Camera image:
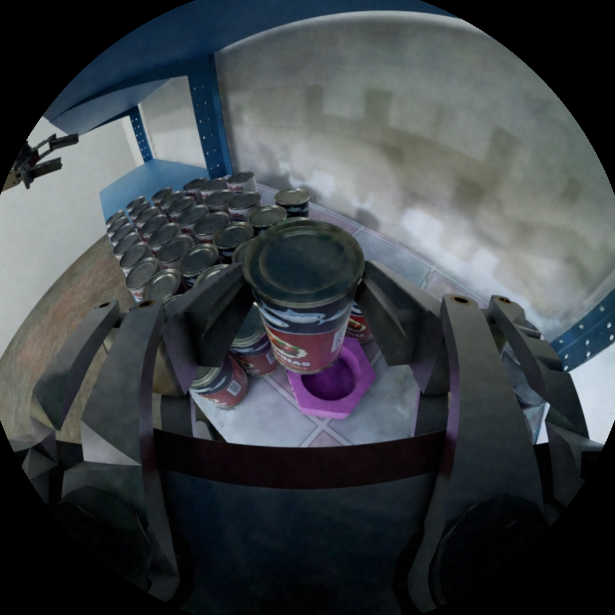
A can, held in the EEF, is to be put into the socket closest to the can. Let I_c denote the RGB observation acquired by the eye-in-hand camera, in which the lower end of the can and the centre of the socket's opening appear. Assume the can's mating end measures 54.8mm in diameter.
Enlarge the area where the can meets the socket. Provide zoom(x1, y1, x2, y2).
zoom(220, 200, 490, 470)
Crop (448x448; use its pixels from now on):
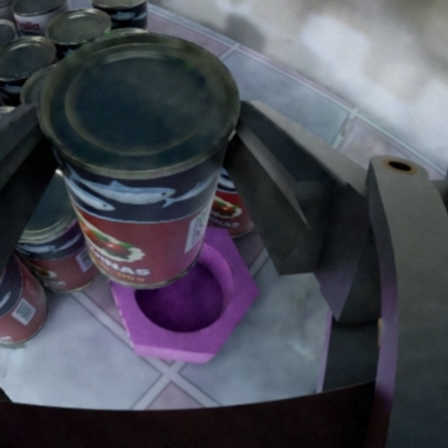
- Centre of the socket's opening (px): (183, 283)
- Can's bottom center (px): (144, 232)
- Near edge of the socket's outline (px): (179, 332)
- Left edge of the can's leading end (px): (86, 226)
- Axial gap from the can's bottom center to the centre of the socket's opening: 49 mm
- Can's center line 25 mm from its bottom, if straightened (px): (143, 204)
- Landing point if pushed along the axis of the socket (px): (145, 269)

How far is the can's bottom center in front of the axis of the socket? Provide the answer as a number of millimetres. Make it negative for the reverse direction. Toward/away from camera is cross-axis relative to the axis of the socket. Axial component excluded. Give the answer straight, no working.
-6

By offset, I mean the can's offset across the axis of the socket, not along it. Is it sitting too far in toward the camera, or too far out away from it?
Too far out away from it
